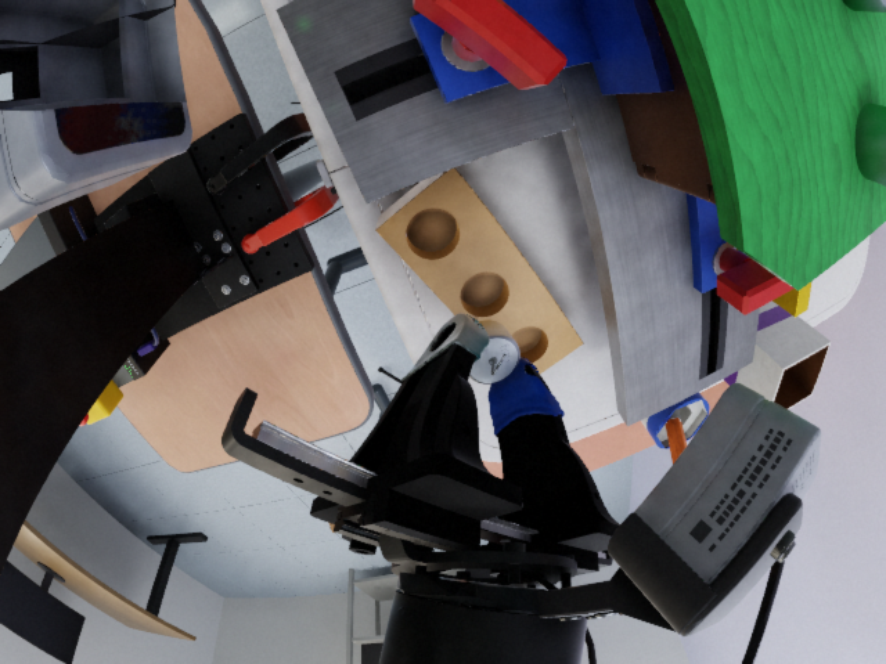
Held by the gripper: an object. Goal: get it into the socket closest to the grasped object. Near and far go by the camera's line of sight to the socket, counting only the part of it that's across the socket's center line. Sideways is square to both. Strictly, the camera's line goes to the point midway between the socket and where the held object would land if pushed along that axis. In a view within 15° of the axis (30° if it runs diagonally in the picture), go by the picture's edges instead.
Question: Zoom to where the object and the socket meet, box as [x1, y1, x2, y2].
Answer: [380, 240, 540, 400]
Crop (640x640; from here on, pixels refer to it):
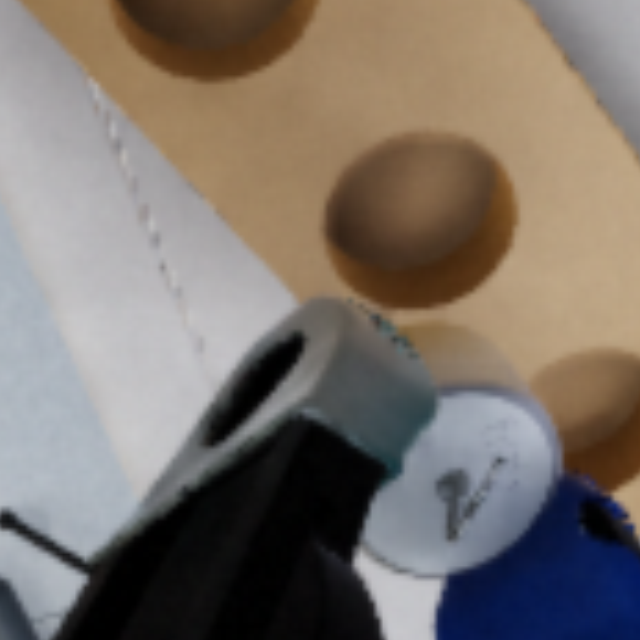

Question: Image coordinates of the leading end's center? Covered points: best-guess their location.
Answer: (416, 417)

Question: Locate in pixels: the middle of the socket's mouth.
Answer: (420, 222)

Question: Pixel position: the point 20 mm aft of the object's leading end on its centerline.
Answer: (469, 512)

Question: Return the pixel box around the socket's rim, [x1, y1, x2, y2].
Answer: [323, 130, 516, 309]

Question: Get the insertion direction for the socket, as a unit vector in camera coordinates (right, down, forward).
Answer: [-0.10, -0.50, 0.86]

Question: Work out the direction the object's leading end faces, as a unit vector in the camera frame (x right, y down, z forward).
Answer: [-0.19, -0.46, 0.87]

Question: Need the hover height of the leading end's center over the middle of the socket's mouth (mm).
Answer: 33.1 mm

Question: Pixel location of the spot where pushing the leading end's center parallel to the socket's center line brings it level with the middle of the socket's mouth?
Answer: (368, 283)

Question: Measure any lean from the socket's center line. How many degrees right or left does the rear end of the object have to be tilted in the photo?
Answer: 6° left.

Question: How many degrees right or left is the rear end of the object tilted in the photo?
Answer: 6° right.

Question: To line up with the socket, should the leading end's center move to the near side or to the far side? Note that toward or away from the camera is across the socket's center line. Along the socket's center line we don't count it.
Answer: Near side

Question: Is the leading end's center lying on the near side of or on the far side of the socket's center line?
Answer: Far side

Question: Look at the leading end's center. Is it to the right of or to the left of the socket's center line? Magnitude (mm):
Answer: Left, 9.3 mm
